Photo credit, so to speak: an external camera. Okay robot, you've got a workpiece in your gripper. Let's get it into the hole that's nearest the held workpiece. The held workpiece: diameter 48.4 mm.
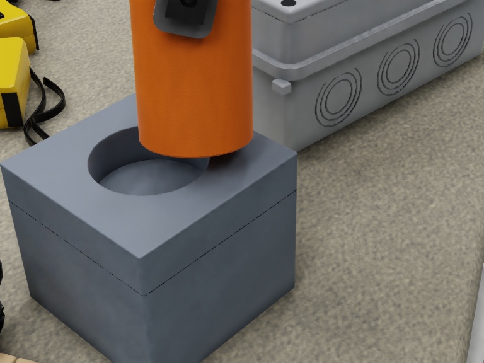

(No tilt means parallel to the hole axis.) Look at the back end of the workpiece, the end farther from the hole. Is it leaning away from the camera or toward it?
Away

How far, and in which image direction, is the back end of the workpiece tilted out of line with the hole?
2° to the right

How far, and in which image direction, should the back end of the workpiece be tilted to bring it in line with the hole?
2° to the left

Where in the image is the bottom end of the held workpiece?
(196, 137)

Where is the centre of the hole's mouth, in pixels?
(148, 157)

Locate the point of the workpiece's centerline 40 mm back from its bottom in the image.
(192, 44)

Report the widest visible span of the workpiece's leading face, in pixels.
114 px

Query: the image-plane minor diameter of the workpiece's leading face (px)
41 px

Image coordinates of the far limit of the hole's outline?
(147, 124)

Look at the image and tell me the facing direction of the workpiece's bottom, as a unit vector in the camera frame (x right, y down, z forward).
[0.02, 0.92, 0.40]

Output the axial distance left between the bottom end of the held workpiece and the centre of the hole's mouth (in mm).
9.9 mm

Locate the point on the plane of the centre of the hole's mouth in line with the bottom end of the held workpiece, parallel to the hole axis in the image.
(197, 156)

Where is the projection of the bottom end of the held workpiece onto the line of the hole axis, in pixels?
(146, 138)

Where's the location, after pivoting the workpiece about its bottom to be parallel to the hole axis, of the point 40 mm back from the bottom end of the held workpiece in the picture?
(191, 53)
